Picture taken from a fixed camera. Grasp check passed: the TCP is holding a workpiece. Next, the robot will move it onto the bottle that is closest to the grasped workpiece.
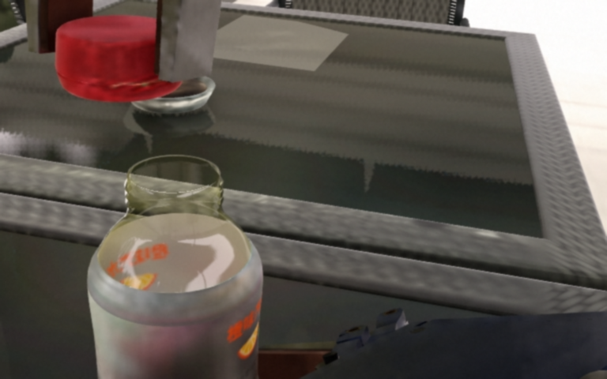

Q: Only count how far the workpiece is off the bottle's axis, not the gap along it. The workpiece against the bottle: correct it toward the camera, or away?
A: toward the camera
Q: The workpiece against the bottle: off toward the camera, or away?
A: away
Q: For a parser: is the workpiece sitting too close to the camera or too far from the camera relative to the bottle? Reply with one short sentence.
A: It is too far from the camera.
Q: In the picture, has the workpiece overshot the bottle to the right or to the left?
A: It has overshot to the left.
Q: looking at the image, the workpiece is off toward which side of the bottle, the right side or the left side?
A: the left side
